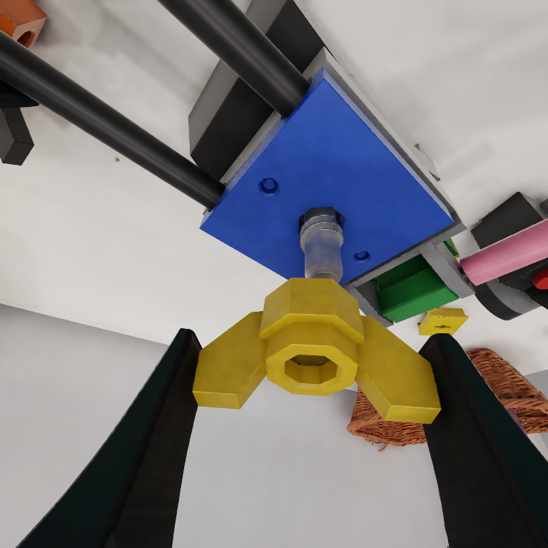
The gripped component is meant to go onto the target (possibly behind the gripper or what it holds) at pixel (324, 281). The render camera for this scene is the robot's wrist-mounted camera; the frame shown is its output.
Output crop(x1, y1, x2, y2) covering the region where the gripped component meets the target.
crop(190, 210, 430, 450)
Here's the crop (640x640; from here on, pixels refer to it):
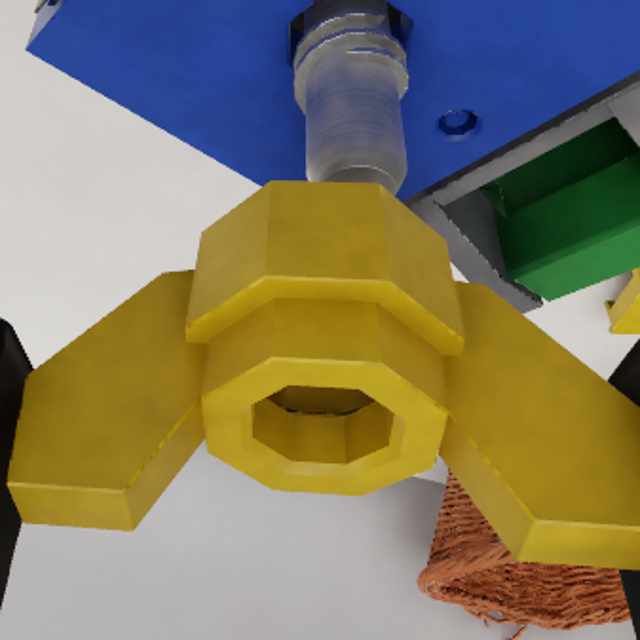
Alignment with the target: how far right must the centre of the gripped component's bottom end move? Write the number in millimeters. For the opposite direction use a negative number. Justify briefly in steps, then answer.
Leading end at (319, 268), target at (358, 191)
Gap along the axis ≈ 14.0 mm
Pushed straight on, it lands at (317, 192)
Its miss has a component of 40.6 px left
Scale that way ≈ 6.41 px/mm
Offset = 40.6 / 6.41 = 6.3 mm
Answer: 6.3
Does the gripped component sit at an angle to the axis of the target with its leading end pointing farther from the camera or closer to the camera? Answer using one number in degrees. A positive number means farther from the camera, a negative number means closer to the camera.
12
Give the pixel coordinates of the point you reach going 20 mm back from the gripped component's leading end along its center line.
(320, 384)
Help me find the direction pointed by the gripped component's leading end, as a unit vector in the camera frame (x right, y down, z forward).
[0.09, -0.63, 0.77]
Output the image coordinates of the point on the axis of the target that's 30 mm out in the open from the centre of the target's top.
(370, 371)
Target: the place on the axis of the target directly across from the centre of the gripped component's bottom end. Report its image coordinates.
(363, 267)
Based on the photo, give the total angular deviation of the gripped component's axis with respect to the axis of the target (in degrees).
12
